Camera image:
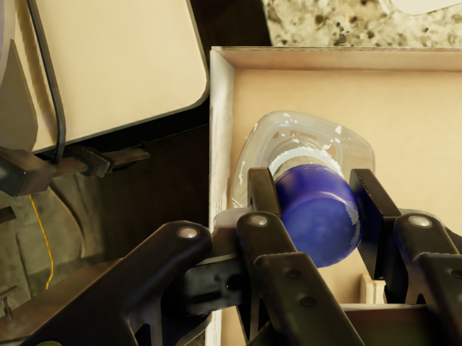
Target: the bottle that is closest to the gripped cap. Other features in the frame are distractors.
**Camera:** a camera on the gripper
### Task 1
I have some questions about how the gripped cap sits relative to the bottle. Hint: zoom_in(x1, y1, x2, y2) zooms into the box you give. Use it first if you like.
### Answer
zoom_in(230, 130, 360, 260)
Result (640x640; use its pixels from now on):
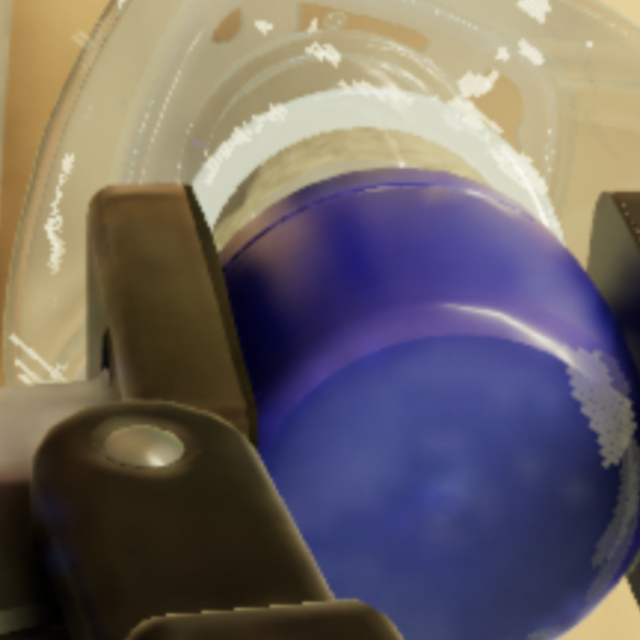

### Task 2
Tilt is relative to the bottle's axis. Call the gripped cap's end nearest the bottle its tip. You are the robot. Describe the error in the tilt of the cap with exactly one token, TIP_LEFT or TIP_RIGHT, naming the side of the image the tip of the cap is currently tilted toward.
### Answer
TIP_LEFT

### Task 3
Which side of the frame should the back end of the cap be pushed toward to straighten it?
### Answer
Left

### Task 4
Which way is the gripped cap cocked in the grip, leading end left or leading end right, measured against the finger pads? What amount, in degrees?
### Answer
1° left

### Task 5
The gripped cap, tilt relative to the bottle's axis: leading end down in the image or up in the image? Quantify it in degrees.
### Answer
20° up

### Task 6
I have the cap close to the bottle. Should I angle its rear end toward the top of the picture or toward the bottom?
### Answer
Top
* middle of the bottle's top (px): [371, 313]
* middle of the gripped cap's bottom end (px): [380, 351]

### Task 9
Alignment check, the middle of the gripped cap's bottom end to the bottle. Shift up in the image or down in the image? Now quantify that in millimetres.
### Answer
2 mm up

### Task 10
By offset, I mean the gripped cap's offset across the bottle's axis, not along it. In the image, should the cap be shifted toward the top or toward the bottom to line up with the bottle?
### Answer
Toward the top
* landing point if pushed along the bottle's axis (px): [376, 337]
